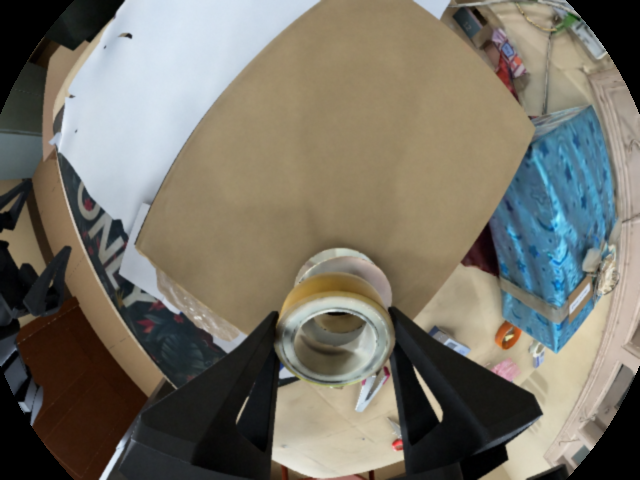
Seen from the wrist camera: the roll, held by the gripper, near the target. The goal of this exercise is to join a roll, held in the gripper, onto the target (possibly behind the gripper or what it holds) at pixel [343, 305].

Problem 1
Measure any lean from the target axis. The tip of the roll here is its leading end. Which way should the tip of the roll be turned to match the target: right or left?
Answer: Left
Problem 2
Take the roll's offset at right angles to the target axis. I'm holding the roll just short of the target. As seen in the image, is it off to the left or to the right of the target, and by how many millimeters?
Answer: To the left, 7 mm
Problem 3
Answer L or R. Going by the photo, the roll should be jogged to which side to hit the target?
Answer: R
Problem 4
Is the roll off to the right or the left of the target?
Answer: It's off to the left.
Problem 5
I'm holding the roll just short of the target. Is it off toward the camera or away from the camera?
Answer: It's off away from the camera.
